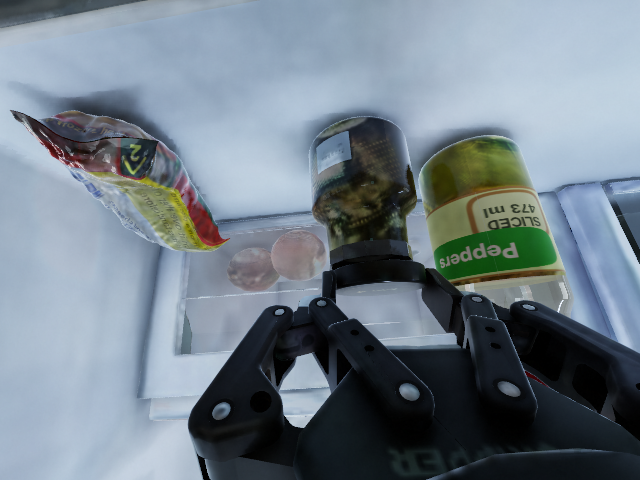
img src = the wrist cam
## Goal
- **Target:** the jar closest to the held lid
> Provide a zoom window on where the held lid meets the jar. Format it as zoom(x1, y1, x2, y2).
zoom(280, 180, 450, 350)
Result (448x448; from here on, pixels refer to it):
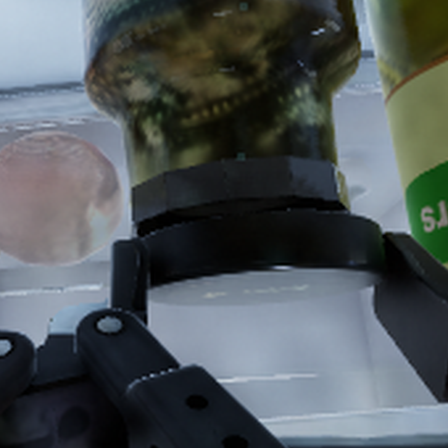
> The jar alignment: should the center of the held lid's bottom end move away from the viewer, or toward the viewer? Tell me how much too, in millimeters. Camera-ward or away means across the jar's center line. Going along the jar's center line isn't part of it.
Hard to tell from this view: probably between 14.0 mm toward and 1.0 mm toward. I'd look again from closer, or from another side.
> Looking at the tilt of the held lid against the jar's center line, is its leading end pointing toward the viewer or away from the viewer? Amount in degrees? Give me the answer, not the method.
1° away
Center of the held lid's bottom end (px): (252, 241)
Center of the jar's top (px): (237, 224)
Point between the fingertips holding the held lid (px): (252, 268)
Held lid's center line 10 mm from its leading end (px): (257, 282)
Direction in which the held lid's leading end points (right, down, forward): [-0.04, -0.94, 0.33]
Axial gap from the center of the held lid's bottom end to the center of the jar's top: 3.6 mm
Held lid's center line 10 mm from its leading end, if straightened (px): (257, 282)
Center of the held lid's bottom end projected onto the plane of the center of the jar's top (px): (250, 226)
